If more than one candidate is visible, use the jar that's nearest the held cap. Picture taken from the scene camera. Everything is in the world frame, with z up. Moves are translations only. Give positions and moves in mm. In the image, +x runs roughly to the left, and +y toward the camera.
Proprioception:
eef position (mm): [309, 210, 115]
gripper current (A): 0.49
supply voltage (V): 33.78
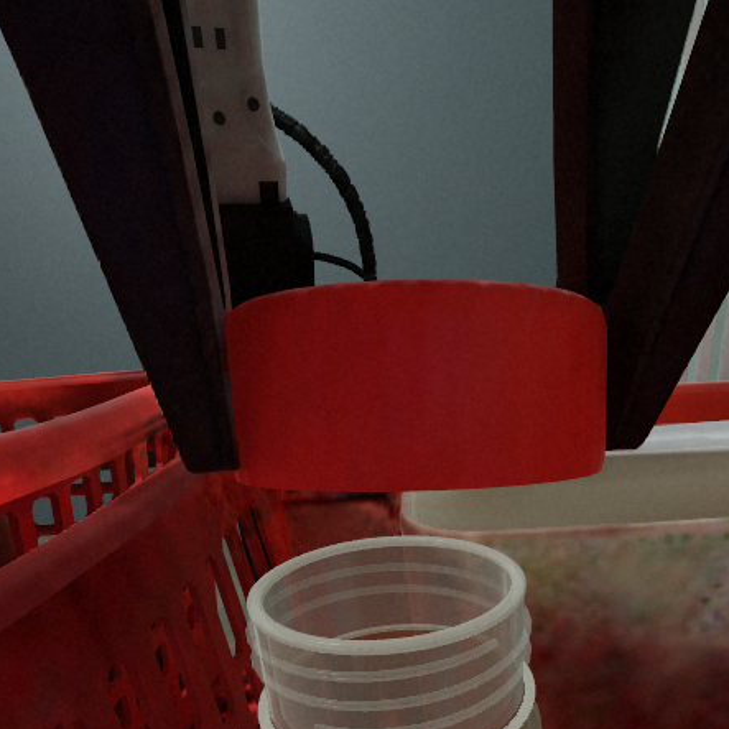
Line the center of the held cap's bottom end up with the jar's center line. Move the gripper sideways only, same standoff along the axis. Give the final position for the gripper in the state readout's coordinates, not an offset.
[314, 213, 115]
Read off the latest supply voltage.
33.78 V
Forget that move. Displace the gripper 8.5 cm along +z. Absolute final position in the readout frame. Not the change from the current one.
[309, 210, 200]
